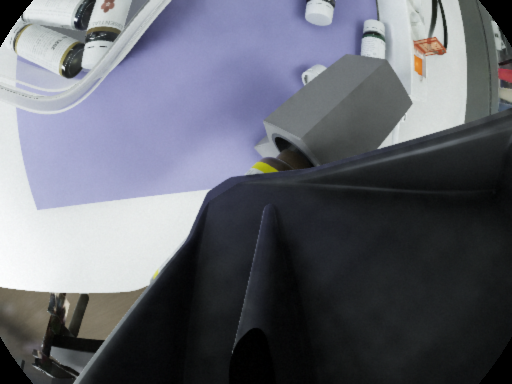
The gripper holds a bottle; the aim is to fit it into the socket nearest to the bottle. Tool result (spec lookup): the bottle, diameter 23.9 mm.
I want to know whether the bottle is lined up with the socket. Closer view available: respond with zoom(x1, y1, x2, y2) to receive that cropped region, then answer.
zoom(240, 90, 370, 220)
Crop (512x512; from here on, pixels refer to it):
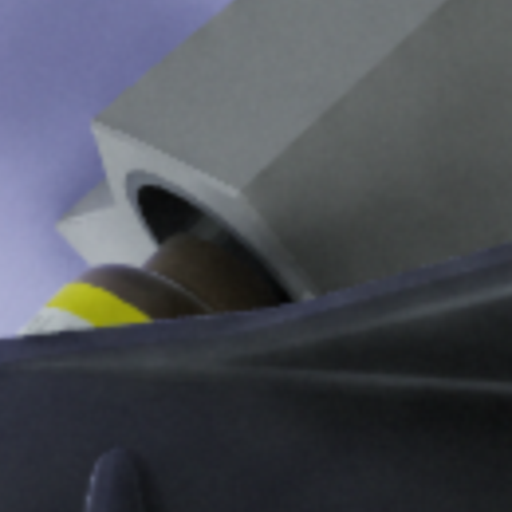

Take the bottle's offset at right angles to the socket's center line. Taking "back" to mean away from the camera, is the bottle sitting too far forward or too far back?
too far forward

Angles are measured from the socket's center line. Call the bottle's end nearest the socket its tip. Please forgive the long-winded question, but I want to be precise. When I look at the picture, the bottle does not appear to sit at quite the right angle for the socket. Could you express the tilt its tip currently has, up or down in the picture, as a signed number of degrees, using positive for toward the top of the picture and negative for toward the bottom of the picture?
+4°

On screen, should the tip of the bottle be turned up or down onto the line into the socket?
down

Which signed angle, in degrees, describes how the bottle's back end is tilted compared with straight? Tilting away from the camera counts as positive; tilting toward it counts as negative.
-10°

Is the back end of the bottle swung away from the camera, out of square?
No
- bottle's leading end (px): (227, 295)
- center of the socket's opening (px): (232, 289)
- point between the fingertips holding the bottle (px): (0, 456)
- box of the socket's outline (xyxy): [137, 184, 333, 388]
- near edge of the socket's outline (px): (260, 261)
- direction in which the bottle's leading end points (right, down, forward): [0.67, -0.72, 0.17]
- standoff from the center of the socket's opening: 2.4 mm
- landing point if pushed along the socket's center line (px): (244, 279)
